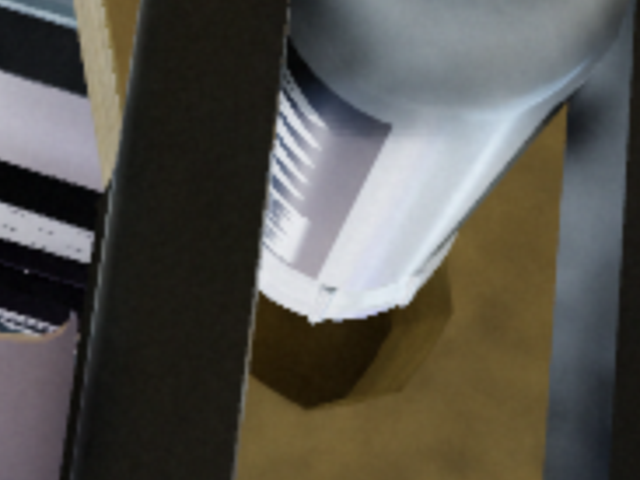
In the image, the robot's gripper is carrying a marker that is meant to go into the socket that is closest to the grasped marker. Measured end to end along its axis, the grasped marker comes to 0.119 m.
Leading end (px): (337, 203)
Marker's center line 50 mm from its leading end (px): (394, 83)
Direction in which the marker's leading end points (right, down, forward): [-0.13, 0.15, 0.98]
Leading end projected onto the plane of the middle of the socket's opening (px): (280, 239)
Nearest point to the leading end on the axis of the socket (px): (397, 259)

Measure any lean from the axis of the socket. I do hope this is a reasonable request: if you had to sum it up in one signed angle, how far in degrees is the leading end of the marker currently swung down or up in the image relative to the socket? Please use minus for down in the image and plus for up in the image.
-3°

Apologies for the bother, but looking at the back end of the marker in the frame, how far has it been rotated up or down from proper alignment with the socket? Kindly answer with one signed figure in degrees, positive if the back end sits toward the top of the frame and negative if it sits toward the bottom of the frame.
+3°

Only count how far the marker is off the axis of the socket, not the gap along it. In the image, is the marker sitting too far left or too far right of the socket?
Left

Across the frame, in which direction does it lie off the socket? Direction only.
left

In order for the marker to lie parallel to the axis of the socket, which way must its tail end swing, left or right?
Right

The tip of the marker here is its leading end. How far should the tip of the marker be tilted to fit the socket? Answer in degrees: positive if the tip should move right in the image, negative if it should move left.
-5°

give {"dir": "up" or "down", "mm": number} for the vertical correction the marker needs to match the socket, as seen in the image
{"dir": "down", "mm": 4.4}

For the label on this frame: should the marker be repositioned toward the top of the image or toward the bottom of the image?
Bottom
